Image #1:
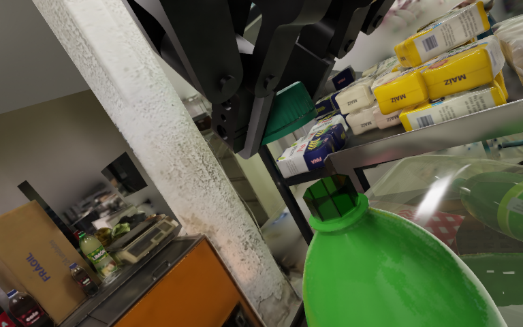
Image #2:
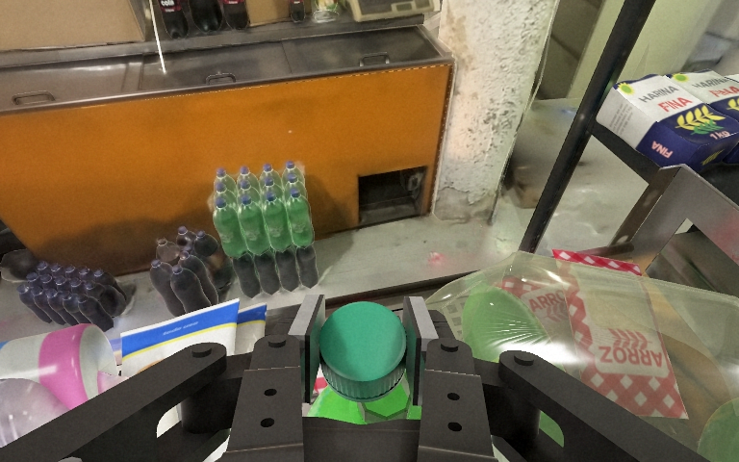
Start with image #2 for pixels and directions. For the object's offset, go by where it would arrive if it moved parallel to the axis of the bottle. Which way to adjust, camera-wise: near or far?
Far.
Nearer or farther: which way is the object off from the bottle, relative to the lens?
Nearer
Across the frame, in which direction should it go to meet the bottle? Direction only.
right
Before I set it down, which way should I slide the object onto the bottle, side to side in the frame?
Right
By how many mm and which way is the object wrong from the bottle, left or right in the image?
9.1 mm left
